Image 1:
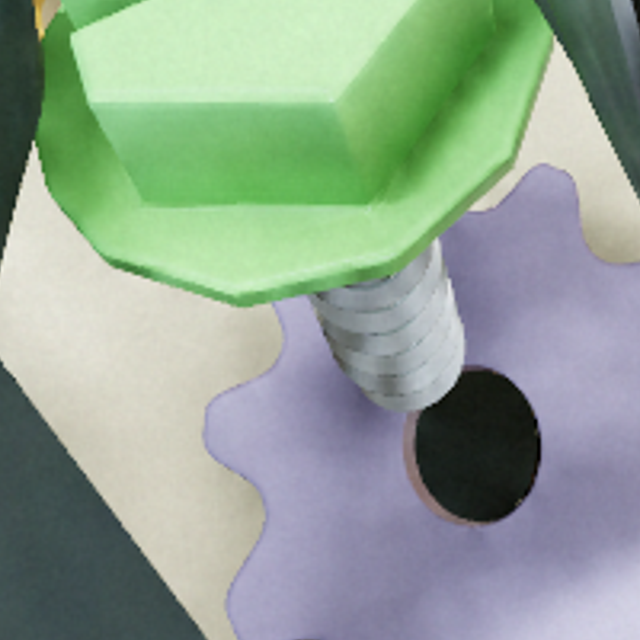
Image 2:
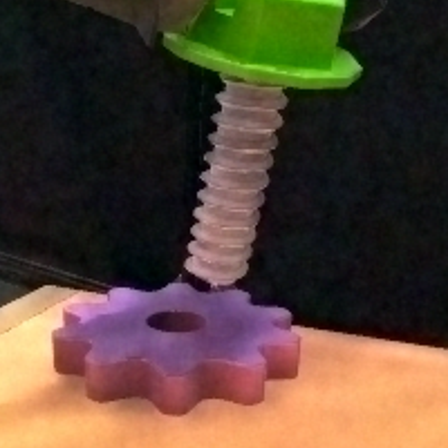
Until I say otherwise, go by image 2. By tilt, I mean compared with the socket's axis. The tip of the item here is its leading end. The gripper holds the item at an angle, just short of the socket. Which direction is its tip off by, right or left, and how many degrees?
Left, 8 degrees

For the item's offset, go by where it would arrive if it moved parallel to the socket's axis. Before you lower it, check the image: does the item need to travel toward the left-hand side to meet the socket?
Yes

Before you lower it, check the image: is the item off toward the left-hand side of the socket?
No

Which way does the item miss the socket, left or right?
right

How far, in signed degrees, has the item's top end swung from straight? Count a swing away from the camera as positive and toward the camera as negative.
-17°

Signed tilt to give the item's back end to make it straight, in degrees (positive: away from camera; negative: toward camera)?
+17°

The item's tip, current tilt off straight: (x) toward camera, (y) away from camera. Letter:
y

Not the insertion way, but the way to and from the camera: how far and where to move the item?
5 mm farther from the camera

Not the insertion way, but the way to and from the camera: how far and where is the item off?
5 mm too close to the camera
